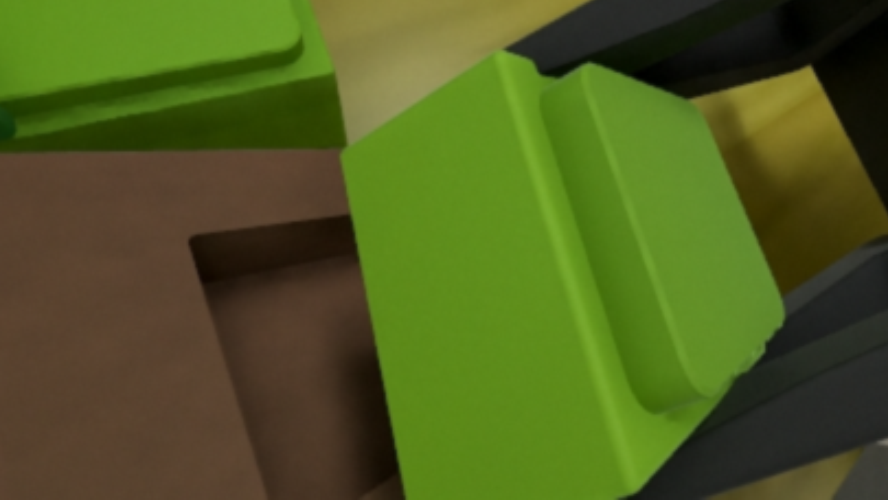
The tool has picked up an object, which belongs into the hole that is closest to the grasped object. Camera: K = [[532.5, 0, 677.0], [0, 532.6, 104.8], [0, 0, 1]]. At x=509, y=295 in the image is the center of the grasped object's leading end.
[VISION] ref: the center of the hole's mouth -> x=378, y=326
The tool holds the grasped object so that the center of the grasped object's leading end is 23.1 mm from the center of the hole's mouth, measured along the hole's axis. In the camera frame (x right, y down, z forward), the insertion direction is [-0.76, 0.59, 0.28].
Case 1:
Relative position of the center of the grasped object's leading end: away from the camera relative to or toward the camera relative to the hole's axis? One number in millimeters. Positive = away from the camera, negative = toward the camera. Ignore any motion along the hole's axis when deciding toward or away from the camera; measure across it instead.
-4.7

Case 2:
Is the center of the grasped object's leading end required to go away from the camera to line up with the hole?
Yes

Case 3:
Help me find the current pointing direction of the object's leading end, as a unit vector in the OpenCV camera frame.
[-0.84, 0.45, 0.30]

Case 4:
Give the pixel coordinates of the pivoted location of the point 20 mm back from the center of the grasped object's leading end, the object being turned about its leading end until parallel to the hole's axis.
x=649, y=193

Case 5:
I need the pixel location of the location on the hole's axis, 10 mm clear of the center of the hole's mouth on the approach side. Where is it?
x=427, y=288

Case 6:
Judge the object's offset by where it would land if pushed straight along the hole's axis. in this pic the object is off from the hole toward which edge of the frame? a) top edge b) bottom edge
b

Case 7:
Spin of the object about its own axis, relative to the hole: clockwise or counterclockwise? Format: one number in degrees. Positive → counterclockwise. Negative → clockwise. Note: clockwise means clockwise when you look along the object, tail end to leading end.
-5

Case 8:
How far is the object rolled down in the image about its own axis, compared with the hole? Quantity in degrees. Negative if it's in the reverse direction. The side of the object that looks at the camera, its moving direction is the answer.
-5

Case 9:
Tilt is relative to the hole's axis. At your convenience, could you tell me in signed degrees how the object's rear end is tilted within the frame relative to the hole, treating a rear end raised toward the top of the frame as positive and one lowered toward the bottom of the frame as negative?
-9°

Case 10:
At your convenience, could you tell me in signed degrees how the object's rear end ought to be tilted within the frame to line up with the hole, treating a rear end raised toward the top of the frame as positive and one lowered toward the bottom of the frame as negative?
+9°

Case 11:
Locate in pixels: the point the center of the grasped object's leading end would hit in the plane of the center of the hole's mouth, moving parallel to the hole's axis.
x=377, y=390

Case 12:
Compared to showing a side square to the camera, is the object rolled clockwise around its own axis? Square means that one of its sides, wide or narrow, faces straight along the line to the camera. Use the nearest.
Yes

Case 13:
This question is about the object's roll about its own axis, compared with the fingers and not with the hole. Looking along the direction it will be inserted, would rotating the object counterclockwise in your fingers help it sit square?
Yes

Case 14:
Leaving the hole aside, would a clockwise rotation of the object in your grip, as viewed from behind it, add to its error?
Yes
